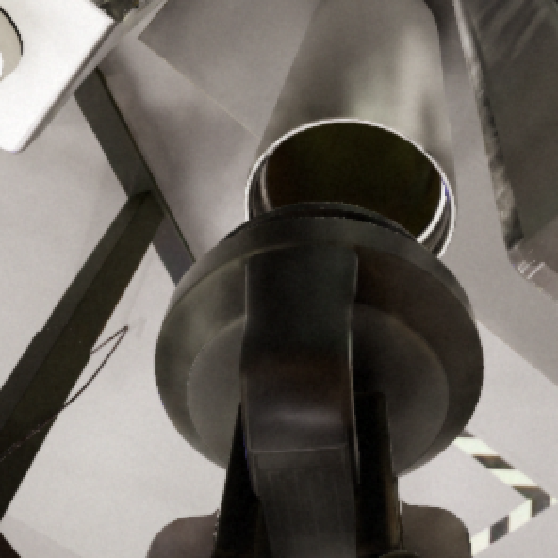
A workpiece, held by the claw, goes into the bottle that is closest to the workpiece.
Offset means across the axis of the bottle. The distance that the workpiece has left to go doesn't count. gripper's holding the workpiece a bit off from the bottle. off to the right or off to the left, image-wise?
to the left
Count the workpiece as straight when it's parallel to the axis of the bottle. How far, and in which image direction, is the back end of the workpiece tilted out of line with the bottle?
4° to the right
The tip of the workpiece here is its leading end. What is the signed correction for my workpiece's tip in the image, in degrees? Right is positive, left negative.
4°
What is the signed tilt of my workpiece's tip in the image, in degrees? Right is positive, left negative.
-4°
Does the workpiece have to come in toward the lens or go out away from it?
out
